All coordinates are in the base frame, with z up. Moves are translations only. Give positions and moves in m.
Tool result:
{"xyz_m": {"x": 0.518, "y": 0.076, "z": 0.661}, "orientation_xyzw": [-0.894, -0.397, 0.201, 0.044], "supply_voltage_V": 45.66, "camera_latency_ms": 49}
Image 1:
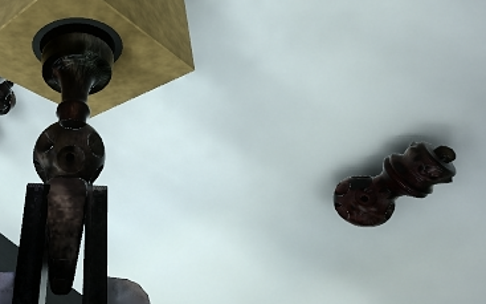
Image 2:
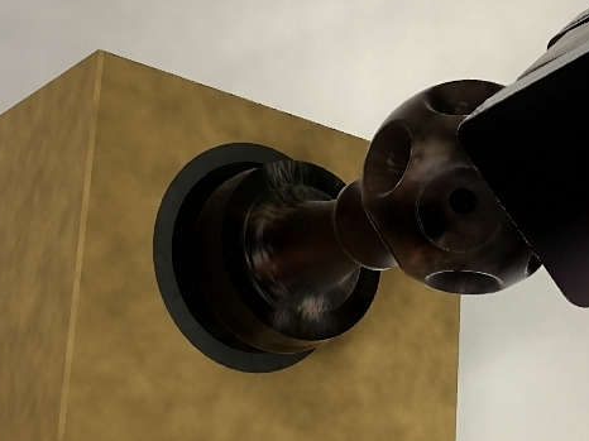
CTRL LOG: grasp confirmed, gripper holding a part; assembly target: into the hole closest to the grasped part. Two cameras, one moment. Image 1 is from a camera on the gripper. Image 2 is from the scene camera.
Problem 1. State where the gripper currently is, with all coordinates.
{"x": 0.518, "y": 0.076, "z": 0.661}
